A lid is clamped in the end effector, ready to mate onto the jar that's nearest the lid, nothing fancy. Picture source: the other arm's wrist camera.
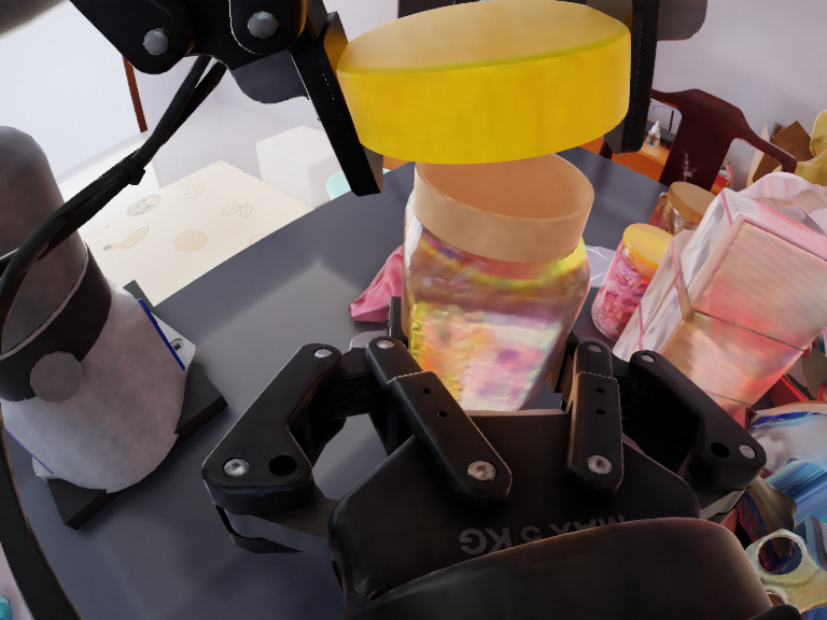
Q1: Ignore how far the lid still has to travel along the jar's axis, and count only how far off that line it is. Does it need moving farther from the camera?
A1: Yes.

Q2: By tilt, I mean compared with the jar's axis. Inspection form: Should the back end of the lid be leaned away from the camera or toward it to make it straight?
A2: The back end should be leaned 8.3° away from the camera.

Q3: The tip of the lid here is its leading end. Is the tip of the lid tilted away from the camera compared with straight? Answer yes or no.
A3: yes
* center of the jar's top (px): (506, 170)
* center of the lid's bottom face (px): (487, 92)
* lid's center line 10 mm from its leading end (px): (480, 49)
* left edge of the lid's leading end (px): (360, 106)
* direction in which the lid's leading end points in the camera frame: [0.22, 0.61, 0.76]
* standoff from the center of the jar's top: 28.9 mm
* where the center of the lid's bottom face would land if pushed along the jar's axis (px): (472, 205)
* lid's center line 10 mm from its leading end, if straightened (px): (492, 48)
